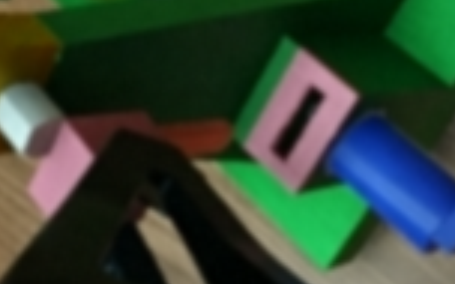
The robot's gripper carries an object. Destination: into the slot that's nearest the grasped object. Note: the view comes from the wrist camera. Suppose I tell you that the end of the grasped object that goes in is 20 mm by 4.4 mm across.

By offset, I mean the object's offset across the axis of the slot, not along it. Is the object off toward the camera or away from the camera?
away from the camera

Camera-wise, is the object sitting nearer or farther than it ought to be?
farther

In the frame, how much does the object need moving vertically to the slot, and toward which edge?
5 mm, toward the top edge

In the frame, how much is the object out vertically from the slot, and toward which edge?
5 mm, toward the bottom edge

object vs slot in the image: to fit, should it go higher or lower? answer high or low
high
